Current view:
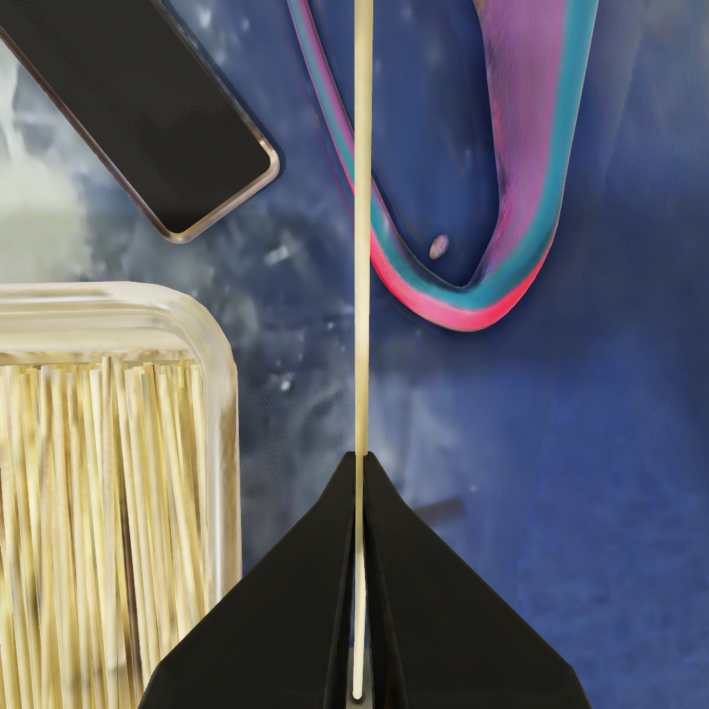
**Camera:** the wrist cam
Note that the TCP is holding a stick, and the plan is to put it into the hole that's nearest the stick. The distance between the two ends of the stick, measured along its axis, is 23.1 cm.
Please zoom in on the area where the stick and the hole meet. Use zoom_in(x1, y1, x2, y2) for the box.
zoom_in(300, 609, 400, 709)
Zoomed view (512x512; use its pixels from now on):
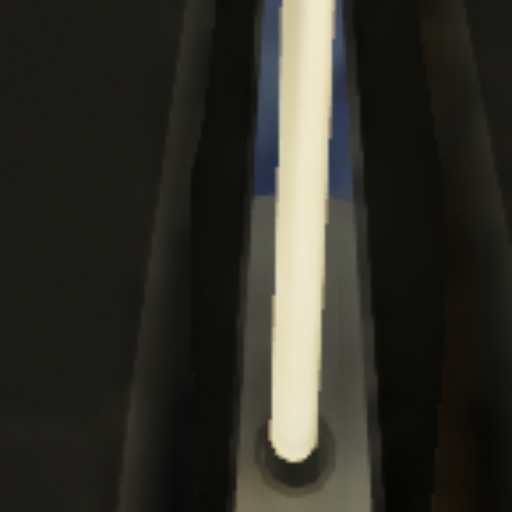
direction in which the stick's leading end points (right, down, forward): [0.00, 0.94, 0.34]
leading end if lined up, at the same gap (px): (295, 428)
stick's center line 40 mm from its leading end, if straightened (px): (296, 54)
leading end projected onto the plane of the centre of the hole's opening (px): (293, 455)
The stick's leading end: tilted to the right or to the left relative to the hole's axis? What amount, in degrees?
0°
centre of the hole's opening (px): (295, 450)
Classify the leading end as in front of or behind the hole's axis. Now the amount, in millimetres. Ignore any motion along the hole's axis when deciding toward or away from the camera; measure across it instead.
0 mm
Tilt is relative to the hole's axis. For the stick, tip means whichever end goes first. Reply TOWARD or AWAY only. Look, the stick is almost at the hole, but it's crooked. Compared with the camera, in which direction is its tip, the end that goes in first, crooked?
AWAY
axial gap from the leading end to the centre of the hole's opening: 3 mm
